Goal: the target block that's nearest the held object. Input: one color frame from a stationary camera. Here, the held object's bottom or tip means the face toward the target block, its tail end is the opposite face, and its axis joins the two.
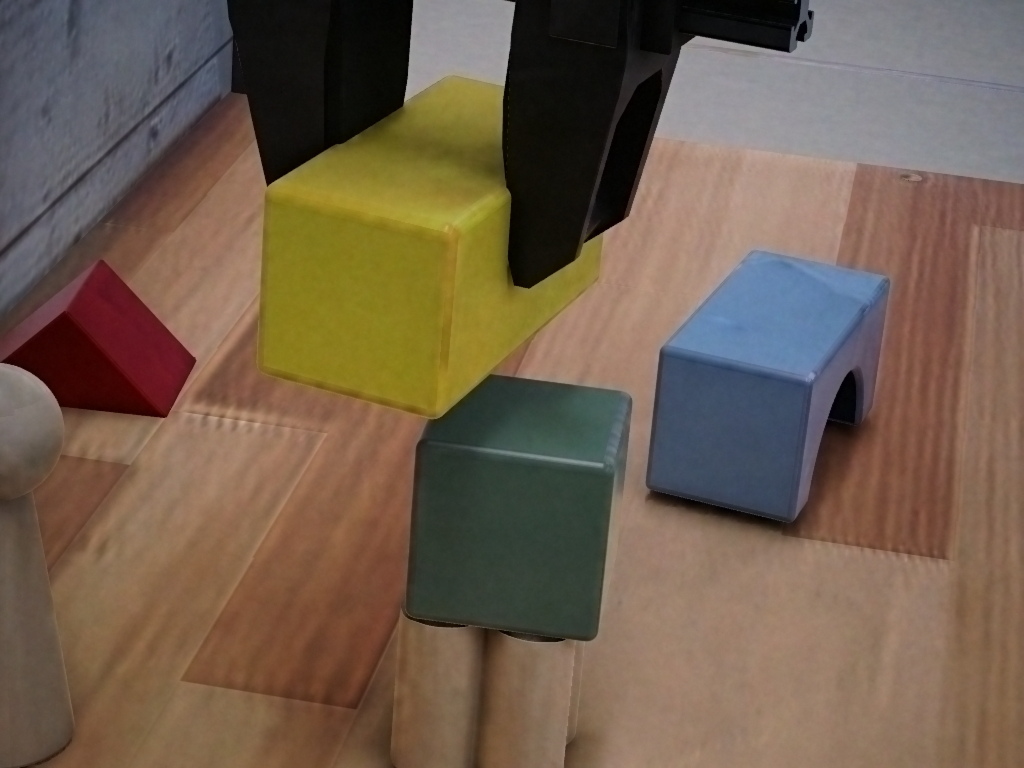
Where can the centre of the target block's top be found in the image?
(527, 414)
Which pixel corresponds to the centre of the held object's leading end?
(435, 327)
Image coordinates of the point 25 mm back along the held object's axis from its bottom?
(448, 167)
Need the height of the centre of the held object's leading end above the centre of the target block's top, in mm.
10.7 mm
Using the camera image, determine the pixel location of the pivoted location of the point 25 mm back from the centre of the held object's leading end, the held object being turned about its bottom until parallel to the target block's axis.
(447, 166)
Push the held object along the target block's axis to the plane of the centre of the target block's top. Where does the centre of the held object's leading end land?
(431, 393)
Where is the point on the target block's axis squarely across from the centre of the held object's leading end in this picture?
(533, 347)
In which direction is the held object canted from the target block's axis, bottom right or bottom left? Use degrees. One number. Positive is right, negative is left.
0
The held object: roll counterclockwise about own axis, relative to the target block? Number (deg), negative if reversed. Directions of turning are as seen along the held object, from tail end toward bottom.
-15
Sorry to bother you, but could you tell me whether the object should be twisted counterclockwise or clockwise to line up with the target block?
Counterclockwise
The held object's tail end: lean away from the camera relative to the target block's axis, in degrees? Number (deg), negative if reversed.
-1
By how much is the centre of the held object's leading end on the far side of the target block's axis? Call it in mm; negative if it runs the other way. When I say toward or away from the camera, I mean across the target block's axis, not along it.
4.8
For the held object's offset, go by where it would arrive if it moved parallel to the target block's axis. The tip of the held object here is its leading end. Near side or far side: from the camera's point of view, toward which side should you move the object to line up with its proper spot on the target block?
Near side
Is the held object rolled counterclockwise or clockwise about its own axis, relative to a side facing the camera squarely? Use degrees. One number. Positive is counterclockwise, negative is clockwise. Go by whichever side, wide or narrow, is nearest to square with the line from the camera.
-23
